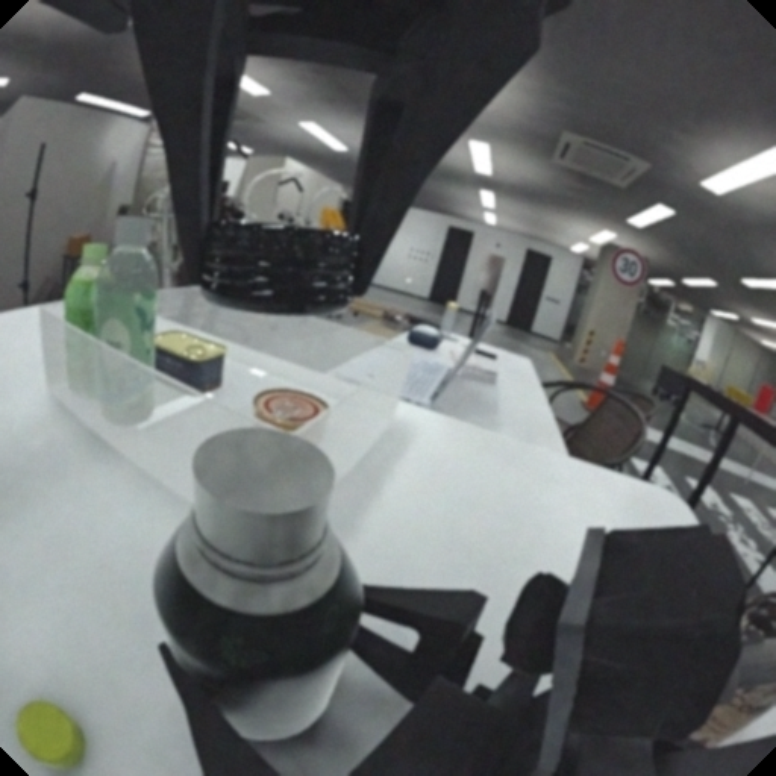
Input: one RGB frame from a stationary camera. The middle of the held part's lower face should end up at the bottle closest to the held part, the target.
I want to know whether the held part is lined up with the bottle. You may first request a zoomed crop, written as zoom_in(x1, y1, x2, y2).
zoom_in(60, 120, 480, 540)
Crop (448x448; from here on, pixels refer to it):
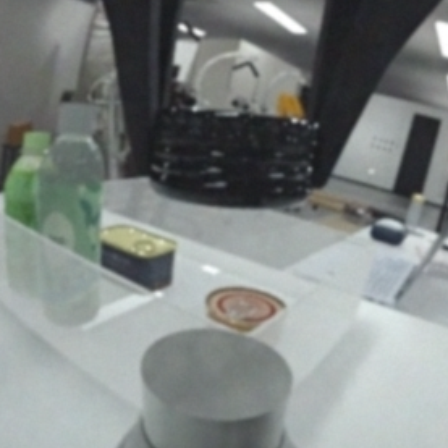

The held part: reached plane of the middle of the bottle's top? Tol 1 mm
No
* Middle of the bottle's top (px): (217, 367)
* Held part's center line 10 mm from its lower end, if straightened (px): (237, 150)
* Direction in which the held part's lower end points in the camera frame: [-0.17, 0.91, 0.38]
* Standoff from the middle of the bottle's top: 33.7 mm

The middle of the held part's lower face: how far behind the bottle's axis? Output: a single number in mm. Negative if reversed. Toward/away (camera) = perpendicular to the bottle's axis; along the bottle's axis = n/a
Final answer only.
+21.3
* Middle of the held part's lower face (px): (229, 192)

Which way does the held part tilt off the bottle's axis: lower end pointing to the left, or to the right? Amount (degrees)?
Right, 4 degrees
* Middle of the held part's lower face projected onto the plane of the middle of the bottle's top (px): (212, 319)
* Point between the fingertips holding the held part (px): (231, 176)
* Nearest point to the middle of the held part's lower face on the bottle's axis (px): (236, 213)
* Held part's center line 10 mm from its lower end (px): (234, 149)
